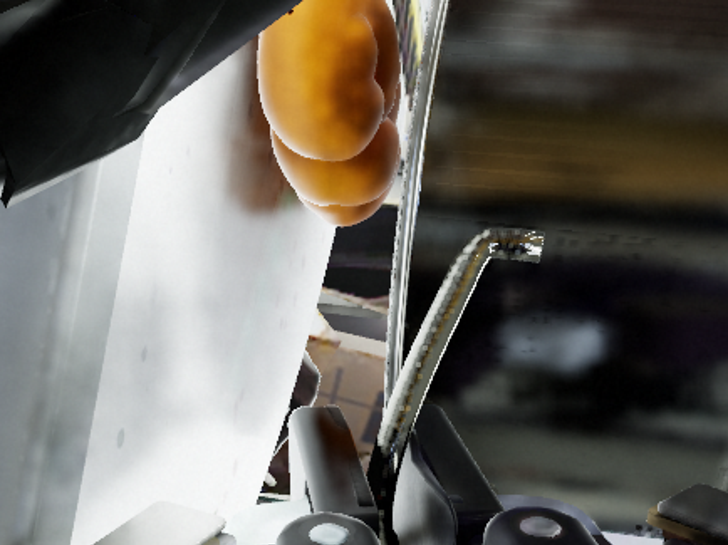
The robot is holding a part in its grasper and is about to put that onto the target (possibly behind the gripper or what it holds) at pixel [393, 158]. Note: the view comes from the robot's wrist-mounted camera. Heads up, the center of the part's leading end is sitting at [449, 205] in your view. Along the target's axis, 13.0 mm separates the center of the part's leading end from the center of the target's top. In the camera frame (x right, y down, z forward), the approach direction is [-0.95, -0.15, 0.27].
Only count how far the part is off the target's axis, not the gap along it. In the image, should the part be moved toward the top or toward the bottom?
Top
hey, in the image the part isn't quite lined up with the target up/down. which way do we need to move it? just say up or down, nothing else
up
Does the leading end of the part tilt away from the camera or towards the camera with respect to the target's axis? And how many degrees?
1 degree away
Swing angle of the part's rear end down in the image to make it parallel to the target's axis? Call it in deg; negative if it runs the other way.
0
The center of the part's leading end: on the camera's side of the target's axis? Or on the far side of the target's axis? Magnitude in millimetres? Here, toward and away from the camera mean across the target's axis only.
Unclear from this view: probably between 13.0 mm to the camera's side and 2.0 mm to the camera's side. A closer look or another angle would help.
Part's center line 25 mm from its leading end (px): [577, 217]
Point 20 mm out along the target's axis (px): [491, 166]
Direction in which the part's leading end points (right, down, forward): [-0.95, -0.14, 0.29]
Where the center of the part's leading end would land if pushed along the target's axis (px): [385, 199]
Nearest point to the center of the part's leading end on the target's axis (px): [456, 163]
